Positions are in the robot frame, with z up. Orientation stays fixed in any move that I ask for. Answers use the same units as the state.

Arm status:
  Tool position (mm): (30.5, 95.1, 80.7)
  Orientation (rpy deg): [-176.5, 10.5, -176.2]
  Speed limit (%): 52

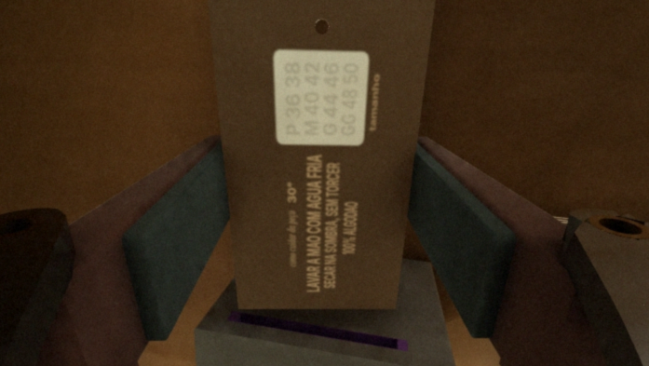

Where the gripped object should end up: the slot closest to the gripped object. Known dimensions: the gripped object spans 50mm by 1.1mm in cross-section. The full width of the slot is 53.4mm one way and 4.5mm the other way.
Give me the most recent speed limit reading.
52%
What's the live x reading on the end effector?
30.5 mm
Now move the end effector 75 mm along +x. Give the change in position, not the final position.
(75.0, 0.0, 0.0)
